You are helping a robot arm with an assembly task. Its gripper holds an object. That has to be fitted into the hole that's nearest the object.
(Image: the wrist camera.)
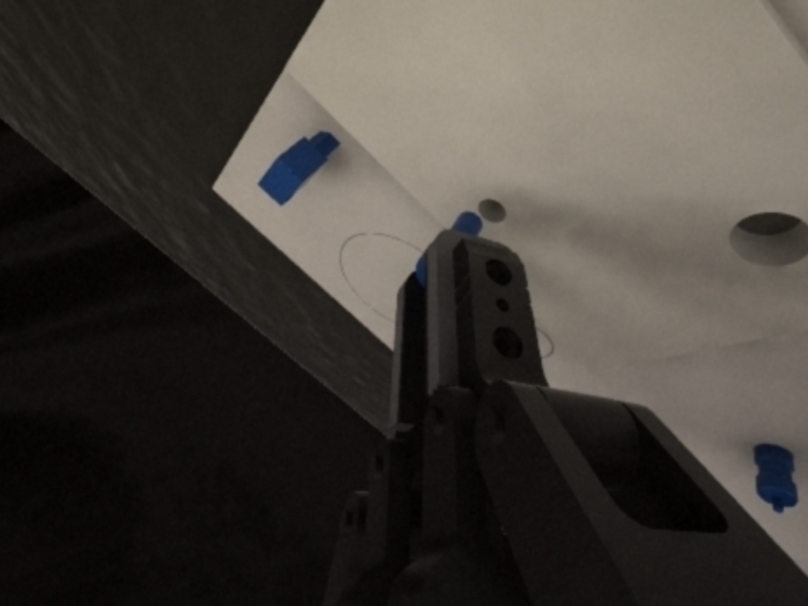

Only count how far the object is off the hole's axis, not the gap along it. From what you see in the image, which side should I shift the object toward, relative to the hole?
The right

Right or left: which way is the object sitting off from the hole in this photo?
left

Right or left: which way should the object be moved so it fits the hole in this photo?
right

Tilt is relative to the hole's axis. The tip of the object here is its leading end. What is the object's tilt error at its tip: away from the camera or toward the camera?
The tip is off by 11° away from the camera.
